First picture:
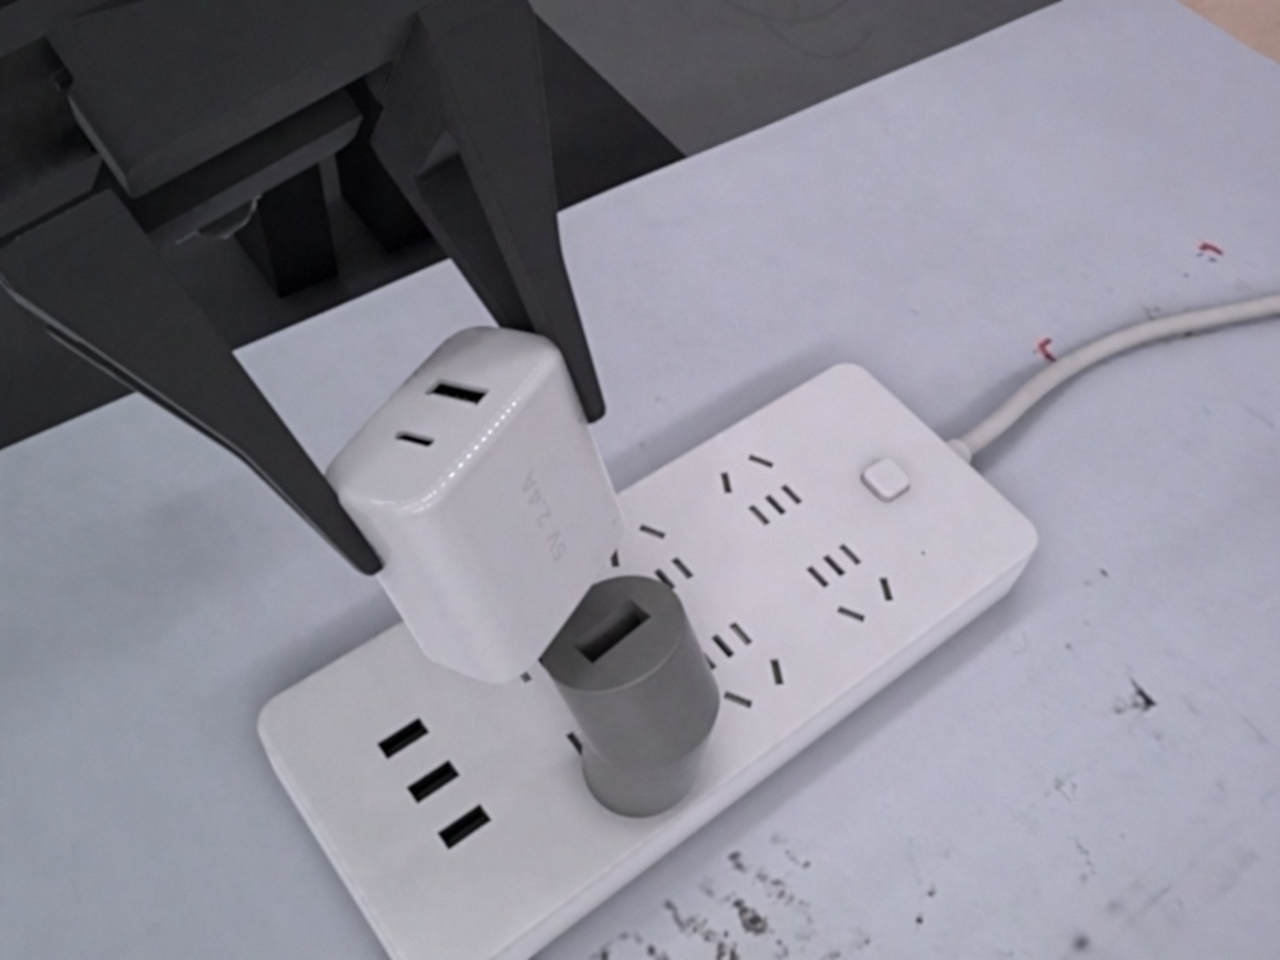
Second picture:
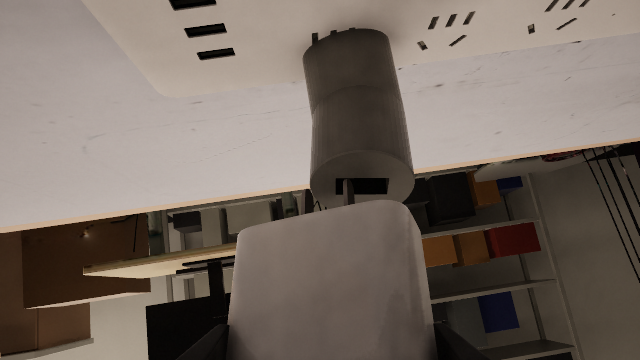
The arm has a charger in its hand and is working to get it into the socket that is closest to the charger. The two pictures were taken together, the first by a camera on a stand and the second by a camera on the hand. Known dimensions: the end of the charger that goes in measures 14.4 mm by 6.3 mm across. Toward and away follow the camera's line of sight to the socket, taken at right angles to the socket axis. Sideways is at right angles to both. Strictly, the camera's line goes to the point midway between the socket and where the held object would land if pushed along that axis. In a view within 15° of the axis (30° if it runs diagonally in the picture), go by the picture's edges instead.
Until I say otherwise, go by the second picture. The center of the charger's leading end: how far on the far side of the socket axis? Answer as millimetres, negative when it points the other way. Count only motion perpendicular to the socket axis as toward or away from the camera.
-7

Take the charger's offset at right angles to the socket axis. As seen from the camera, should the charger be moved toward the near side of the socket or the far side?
far

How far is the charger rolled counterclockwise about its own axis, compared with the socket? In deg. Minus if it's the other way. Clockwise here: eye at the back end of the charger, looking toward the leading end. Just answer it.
+21

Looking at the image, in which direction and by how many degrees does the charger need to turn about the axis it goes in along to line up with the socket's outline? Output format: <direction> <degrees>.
clockwise 21

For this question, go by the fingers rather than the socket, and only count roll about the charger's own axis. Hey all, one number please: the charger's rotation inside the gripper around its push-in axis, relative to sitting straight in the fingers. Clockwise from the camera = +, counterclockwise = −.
-22°

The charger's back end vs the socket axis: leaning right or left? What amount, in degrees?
Right, 1 degree

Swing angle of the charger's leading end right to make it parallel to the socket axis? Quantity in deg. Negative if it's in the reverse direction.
+1

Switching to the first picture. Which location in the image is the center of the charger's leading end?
(550, 632)

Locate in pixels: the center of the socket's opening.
(611, 630)

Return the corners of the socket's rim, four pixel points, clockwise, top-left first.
(571, 644), (629, 598), (651, 616), (592, 664)

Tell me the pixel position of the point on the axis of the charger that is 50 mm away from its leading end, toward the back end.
(471, 472)

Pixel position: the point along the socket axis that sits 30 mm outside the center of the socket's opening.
(563, 536)

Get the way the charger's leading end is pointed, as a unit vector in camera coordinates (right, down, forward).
[0.25, 0.69, 0.68]

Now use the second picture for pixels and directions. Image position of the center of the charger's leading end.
(327, 185)

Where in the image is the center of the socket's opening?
(361, 186)

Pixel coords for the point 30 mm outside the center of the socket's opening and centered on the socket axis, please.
(366, 273)

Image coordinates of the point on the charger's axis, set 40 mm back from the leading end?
(329, 321)

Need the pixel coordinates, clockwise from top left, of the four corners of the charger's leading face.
(302, 186), (347, 175), (353, 184), (309, 194)

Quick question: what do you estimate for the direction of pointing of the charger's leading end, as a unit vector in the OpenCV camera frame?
[0.00, -0.83, 0.56]

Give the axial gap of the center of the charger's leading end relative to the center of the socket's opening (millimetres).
5 mm

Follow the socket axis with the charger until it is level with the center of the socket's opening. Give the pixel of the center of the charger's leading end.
(327, 173)

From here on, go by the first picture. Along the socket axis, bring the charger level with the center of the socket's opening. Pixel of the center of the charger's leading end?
(557, 645)
